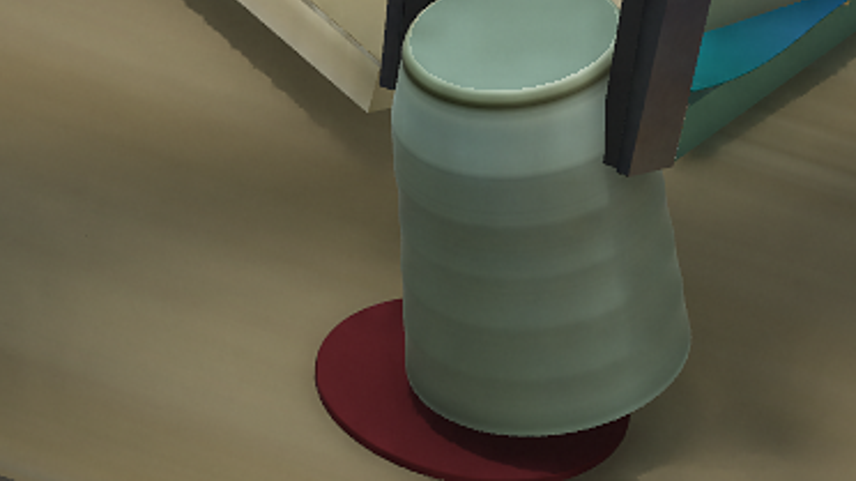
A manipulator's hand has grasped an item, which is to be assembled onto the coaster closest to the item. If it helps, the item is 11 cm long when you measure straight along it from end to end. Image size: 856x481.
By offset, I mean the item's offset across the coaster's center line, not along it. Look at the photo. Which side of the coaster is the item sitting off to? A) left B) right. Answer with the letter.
B

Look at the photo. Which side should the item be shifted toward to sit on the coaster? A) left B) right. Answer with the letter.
A

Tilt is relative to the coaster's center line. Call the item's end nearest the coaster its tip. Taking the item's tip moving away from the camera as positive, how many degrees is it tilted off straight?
4.4°

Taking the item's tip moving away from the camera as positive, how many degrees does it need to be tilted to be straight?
-4.4°

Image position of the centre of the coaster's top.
x=473, y=384

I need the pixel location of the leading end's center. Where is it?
x=548, y=351

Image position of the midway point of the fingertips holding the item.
x=520, y=146

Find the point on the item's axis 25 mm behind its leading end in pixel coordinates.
x=541, y=281

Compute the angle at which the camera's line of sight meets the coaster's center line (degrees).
56.6

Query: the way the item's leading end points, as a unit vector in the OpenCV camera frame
[0.09, 0.84, 0.54]

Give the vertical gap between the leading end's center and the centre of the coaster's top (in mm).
14

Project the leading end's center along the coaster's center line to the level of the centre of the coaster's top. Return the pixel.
x=541, y=392

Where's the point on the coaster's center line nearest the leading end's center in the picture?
x=480, y=343
